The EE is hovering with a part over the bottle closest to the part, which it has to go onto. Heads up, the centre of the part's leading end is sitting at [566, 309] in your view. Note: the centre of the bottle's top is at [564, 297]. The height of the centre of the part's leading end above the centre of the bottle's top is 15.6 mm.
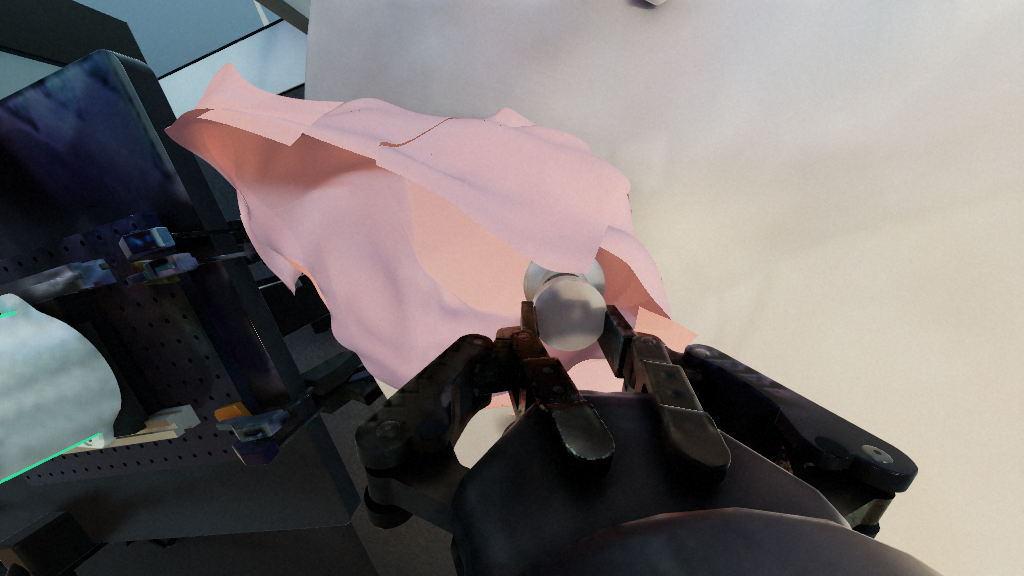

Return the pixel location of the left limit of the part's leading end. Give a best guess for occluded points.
[531, 314]
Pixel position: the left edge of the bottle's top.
[539, 300]
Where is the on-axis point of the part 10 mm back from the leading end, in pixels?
[569, 315]
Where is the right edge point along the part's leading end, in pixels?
[602, 305]
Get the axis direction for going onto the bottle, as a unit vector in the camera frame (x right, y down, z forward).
[0.13, -0.27, 0.96]
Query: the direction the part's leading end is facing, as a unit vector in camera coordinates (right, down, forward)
[0.05, -0.22, 0.97]
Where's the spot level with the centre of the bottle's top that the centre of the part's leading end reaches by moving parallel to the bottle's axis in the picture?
[565, 301]
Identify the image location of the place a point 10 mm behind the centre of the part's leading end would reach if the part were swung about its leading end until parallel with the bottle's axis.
[567, 316]
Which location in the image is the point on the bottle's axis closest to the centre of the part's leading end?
[565, 305]
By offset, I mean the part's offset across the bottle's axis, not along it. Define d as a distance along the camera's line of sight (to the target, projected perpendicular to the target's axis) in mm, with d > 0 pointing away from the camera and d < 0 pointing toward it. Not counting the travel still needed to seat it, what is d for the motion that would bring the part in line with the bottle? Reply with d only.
-2.6
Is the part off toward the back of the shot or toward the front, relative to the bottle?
Toward the back
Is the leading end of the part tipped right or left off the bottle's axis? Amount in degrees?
5° left
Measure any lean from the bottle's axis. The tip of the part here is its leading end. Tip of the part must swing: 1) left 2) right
2
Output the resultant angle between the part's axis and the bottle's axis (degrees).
5
